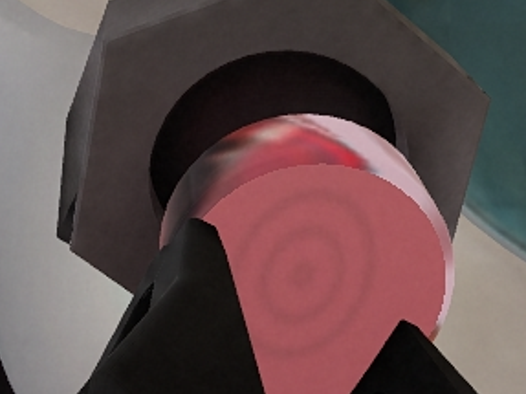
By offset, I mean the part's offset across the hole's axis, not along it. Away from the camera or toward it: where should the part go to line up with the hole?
Toward it
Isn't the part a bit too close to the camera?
No
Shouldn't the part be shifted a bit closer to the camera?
Yes
